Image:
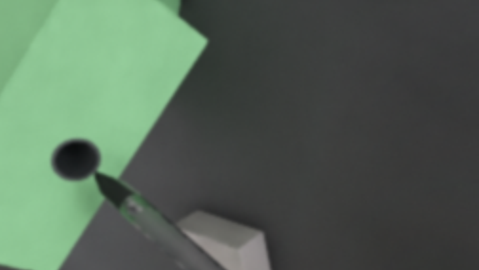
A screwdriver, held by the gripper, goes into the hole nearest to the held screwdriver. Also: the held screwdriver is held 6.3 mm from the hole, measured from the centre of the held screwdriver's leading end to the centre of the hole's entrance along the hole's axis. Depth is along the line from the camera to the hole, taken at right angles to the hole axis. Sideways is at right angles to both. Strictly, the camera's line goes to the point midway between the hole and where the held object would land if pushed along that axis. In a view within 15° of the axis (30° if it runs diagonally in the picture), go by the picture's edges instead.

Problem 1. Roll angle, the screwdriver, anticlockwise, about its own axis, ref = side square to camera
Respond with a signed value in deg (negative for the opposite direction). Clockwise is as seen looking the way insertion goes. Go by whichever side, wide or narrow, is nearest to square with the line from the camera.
18

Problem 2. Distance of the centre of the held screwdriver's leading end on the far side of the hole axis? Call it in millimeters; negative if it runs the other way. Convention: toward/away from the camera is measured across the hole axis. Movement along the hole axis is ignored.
0.1

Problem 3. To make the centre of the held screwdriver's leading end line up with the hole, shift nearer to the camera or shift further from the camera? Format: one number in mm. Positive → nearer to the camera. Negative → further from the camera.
0.1

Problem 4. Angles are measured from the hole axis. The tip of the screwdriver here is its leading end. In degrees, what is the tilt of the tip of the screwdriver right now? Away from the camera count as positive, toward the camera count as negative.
-4°

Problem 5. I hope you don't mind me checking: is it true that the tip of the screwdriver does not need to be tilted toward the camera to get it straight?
Yes

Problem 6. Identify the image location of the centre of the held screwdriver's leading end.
(97, 173)

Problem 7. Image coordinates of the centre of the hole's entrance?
(76, 160)

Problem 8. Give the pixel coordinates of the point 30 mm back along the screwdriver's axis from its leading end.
(189, 255)

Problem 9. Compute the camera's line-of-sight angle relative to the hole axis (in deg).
41°

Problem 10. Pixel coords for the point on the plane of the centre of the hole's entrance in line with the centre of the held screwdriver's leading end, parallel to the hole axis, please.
(79, 158)

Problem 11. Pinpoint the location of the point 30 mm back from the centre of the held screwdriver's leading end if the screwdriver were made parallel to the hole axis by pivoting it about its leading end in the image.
(183, 252)
